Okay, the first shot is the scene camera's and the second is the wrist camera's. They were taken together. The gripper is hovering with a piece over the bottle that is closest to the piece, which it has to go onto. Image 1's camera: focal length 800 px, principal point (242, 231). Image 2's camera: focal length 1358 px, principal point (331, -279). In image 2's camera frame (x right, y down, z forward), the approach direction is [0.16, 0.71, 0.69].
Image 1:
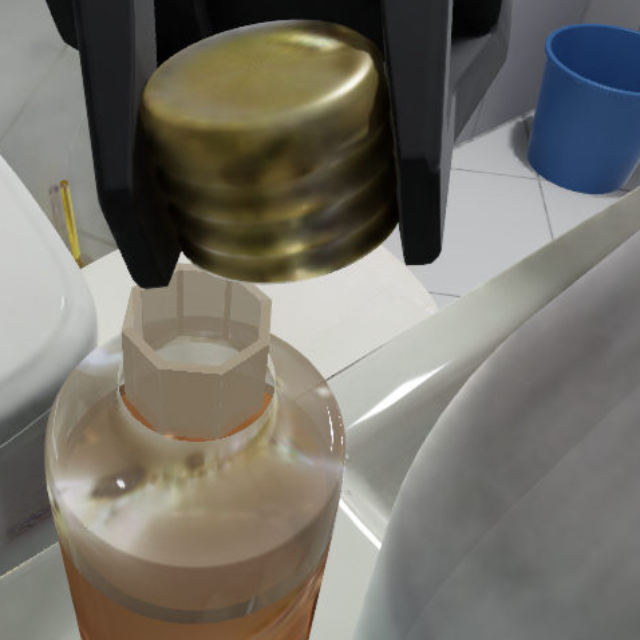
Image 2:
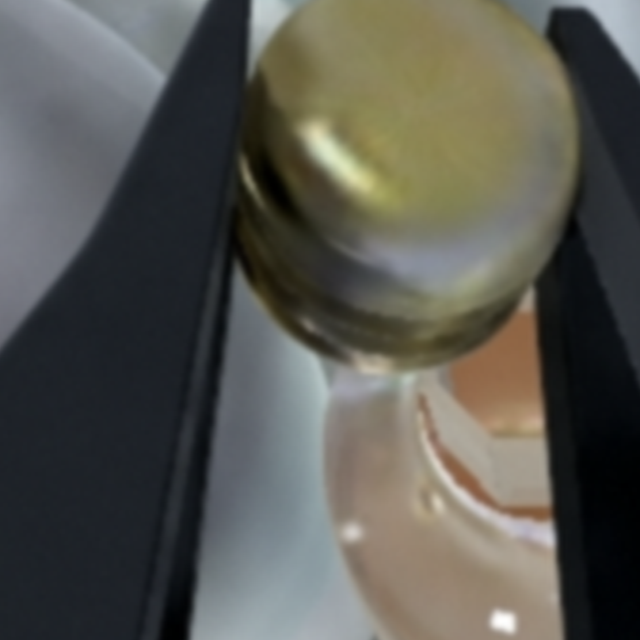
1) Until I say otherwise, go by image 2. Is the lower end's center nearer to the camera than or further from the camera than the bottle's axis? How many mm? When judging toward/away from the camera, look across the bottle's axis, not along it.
4.4 mm further
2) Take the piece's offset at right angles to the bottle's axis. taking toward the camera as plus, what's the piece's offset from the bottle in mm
-4.4 mm
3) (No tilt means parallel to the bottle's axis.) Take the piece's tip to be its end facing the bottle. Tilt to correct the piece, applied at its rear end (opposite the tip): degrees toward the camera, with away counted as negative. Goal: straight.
-6.8°
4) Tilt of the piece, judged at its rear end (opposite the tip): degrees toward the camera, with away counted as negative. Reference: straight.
6.8°
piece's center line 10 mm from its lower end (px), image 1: (272, 133)
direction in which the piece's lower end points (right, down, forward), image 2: [-0.09, 0.66, 0.74]
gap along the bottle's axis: 21.8 mm
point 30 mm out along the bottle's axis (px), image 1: (204, 129)
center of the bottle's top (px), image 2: (526, 338)
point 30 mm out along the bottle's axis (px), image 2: (500, 183)
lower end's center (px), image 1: (287, 209)
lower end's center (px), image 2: (385, 207)
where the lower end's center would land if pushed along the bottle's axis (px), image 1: (272, 336)
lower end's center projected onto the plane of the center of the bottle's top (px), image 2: (417, 314)
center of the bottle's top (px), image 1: (199, 314)
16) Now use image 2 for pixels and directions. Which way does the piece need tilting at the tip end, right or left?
Right
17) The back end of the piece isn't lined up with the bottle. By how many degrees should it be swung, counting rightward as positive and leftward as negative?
-13.8°
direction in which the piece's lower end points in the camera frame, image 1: [0.20, 0.79, 0.58]
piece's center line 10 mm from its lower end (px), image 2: (400, 156)
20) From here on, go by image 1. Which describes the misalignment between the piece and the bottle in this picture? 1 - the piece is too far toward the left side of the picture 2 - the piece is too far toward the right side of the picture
2
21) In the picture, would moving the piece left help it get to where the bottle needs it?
Yes
